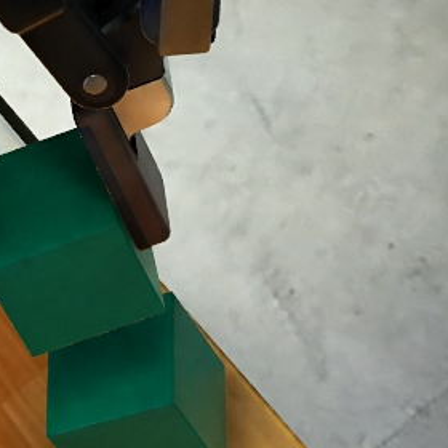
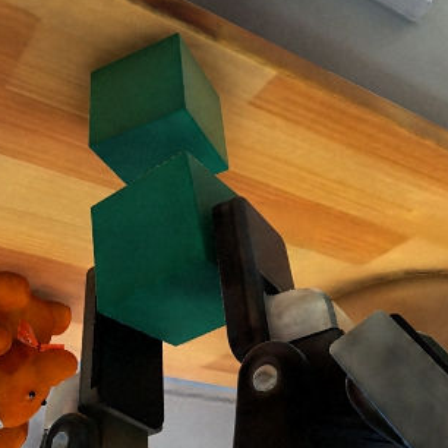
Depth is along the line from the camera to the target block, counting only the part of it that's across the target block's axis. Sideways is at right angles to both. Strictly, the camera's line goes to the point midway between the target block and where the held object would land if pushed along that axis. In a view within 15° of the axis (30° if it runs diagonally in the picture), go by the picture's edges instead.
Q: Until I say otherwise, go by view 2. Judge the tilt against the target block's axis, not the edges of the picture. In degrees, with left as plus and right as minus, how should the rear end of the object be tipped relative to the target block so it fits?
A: +5°

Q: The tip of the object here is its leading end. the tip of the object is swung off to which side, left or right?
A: left

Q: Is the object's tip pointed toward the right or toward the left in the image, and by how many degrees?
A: Toward the left, 5°

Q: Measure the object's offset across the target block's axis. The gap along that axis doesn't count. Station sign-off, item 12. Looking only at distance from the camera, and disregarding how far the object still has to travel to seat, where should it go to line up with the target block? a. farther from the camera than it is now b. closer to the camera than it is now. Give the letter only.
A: a

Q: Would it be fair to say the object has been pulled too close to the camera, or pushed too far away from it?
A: pulled

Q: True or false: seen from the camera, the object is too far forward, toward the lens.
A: True

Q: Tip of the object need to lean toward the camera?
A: Yes

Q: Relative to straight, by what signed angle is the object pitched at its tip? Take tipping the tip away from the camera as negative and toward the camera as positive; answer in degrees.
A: -3°

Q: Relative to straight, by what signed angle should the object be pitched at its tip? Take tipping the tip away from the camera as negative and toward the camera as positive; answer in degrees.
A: +3°

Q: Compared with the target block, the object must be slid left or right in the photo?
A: Left

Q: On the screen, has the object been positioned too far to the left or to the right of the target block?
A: It has been positioned too far to the right.

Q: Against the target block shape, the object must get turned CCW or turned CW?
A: CW

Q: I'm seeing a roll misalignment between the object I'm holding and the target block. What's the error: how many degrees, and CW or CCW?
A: 9° CCW

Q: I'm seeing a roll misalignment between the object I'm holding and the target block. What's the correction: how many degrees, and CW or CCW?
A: 9° CW
